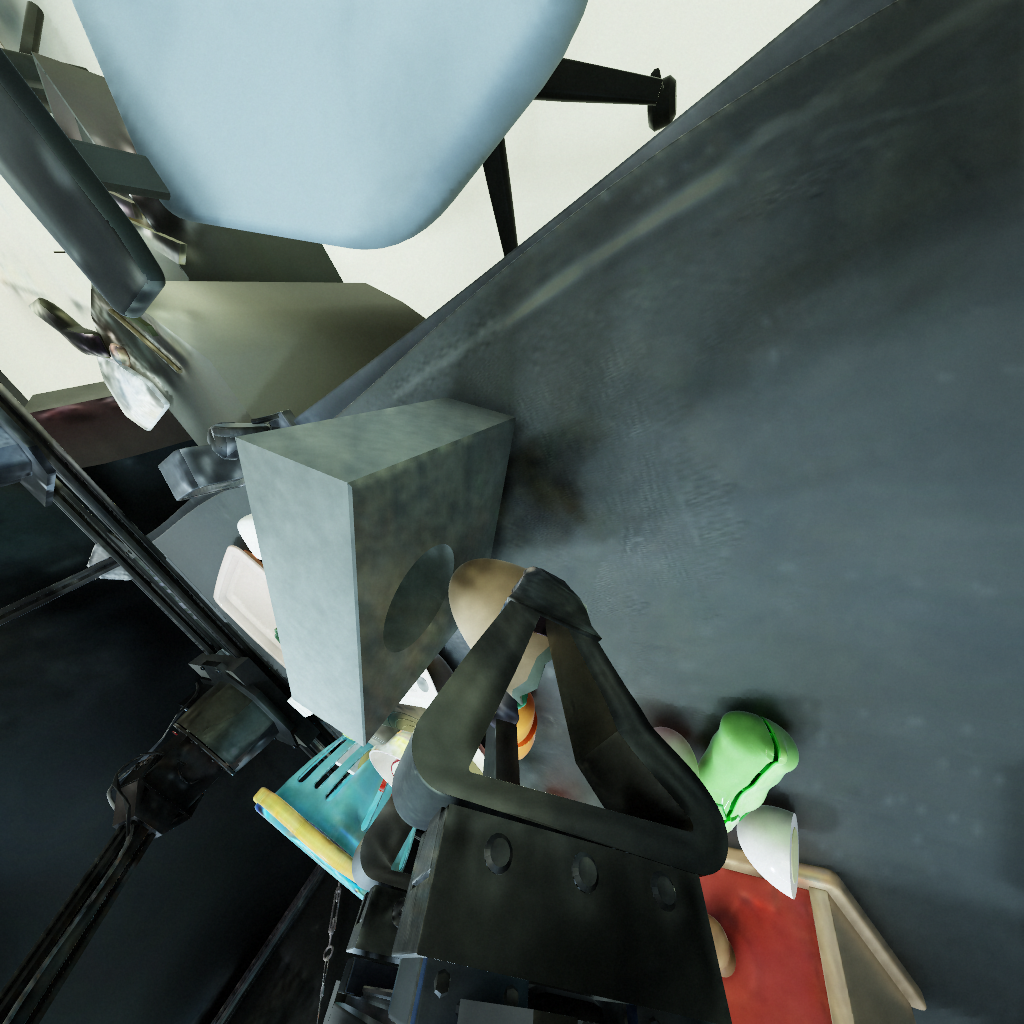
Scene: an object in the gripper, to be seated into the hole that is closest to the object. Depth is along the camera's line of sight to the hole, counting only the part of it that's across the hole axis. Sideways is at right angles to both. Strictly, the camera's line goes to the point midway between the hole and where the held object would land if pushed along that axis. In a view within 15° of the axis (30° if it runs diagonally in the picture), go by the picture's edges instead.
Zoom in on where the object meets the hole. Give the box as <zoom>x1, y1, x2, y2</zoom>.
<zoom>340, 440, 630, 730</zoom>
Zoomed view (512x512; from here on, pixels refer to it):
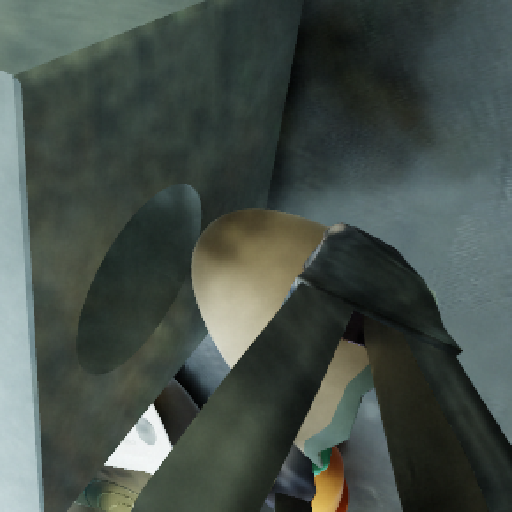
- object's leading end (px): [206, 230]
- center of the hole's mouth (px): [147, 277]
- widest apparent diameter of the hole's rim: 213 px
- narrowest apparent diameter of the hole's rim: 82 px
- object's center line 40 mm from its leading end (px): [339, 343]
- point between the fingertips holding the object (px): [318, 299]
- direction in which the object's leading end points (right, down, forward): [-0.77, -0.57, 0.28]
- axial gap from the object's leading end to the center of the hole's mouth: 2.3 mm
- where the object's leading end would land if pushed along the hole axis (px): [198, 226]
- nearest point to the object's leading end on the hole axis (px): [156, 281]
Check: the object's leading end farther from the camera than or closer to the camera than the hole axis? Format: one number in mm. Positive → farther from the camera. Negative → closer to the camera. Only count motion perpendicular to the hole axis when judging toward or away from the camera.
13.6
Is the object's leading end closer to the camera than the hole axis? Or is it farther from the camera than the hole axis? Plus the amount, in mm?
farther, 13.6 mm
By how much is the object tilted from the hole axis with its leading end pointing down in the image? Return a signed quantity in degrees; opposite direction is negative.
-15
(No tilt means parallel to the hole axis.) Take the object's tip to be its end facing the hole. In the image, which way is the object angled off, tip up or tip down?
Tip up
